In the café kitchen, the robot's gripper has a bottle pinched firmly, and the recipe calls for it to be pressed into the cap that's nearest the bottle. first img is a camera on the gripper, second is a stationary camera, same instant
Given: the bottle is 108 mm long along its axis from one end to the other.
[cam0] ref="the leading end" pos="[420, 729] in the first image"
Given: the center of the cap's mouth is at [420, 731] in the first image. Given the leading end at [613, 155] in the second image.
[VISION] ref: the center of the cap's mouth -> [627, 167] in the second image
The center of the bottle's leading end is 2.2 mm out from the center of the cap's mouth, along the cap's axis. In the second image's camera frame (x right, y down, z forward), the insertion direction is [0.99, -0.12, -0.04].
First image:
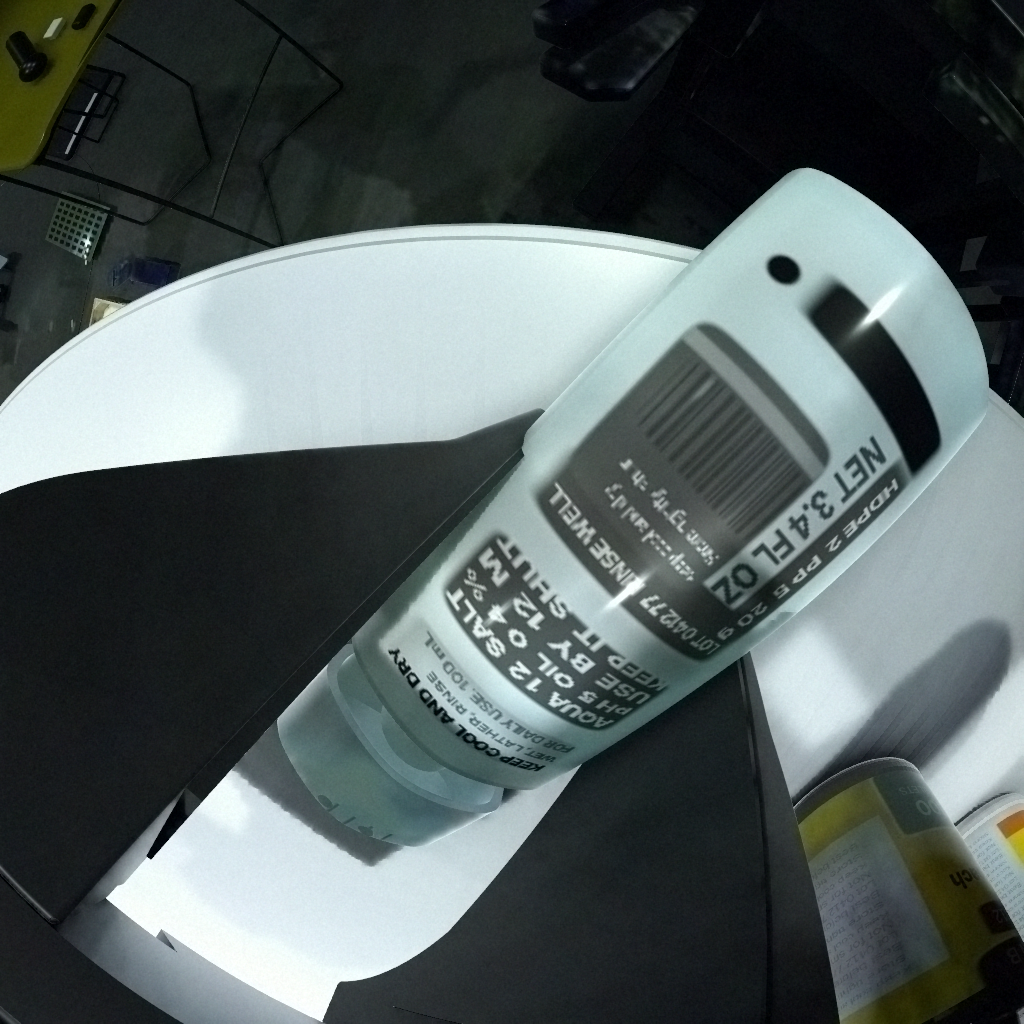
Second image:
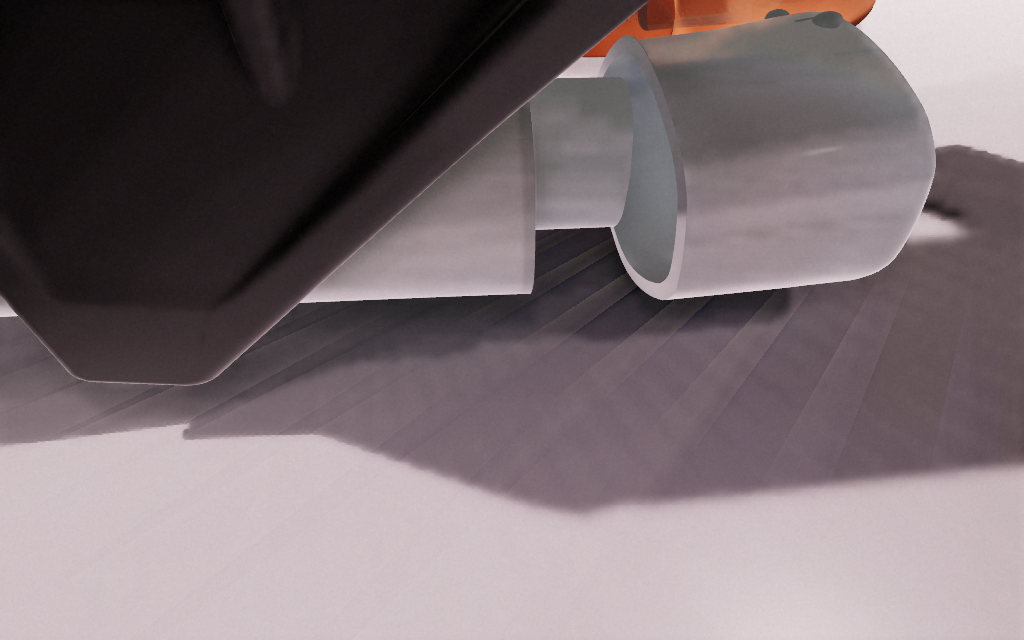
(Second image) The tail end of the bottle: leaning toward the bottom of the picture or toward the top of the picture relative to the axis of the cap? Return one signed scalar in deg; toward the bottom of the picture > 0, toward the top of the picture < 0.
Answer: -5
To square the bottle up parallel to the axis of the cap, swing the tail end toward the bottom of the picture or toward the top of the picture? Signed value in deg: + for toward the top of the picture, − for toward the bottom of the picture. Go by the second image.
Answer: -5
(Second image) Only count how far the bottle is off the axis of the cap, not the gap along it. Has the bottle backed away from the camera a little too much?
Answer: No
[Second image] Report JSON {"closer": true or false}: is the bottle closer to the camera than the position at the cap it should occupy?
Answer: {"closer": true}
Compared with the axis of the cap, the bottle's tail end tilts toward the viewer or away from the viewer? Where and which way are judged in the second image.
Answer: toward
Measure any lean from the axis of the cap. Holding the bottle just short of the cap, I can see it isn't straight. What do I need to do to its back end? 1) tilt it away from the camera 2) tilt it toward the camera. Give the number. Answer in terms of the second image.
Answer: 1
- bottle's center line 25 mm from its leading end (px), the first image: [504, 665]
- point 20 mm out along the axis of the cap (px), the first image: [488, 679]
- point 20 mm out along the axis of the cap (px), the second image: [480, 186]
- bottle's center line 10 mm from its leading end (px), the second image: [536, 158]
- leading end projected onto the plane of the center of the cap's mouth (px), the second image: [630, 153]
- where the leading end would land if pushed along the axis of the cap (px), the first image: [413, 734]
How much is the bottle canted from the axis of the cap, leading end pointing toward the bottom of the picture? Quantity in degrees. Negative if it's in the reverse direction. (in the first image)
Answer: 0
